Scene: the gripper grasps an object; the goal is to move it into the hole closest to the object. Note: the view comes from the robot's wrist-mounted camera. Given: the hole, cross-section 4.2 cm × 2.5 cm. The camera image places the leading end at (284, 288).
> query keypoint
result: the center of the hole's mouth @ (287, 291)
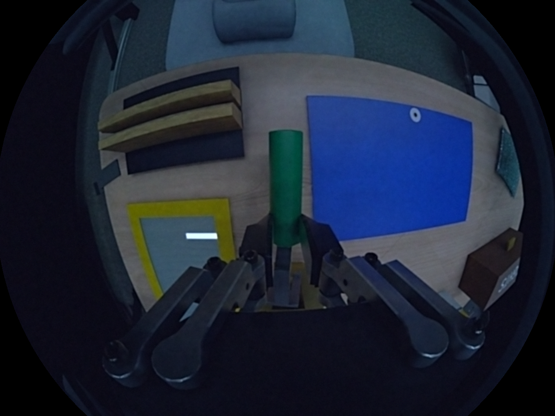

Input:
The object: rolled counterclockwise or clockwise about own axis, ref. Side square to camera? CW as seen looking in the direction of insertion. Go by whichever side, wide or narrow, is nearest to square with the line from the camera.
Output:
clockwise
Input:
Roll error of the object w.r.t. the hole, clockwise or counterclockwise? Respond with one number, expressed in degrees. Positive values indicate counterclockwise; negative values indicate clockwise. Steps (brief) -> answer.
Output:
Across its leading end, its midline runs from (269, 286) to (299, 289)
Matched to the hole, that would run from (269, 288) to (299, 287)
So it's rolled about 9° clockwise
Final answer: -9
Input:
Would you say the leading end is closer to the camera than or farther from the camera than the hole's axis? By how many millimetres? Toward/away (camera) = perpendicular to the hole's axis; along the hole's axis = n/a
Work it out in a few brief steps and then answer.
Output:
Leading end at (284, 288), hole at (287, 291)
Gap along the axis ≈ 6.9 mm
Pushed straight in, it lands at (284, 294)
Its miss has a component of 2.7 px closer to the camera
Scale that way ≈ 0.78 px/mm
Offset = 2.7 / 0.78 = 3.5 mm
Final answer: closer, 3.5 mm
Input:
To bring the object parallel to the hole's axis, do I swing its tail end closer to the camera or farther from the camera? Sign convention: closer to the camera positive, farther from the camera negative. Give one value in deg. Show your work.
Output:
If it were straight, the object would be seen about 50° from end-on
It's seen about 48° from end-on
Its tail end leans 50 - 48 = 2° closer to the camera, so its leading end points farther from the camera
Final answer: -2
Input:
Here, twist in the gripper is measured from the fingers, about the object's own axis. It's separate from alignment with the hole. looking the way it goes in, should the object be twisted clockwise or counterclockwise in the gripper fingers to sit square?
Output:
counterclockwise
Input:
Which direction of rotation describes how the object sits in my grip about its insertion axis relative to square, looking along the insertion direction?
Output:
Clockwise
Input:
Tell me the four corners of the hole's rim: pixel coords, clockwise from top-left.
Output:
(272, 277), (299, 276), (305, 308), (271, 309)
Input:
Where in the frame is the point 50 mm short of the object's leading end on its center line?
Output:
(285, 231)
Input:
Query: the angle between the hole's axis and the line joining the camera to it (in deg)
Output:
49°
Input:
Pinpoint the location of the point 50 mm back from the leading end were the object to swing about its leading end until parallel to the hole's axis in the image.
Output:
(286, 230)
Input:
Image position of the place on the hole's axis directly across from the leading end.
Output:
(287, 285)
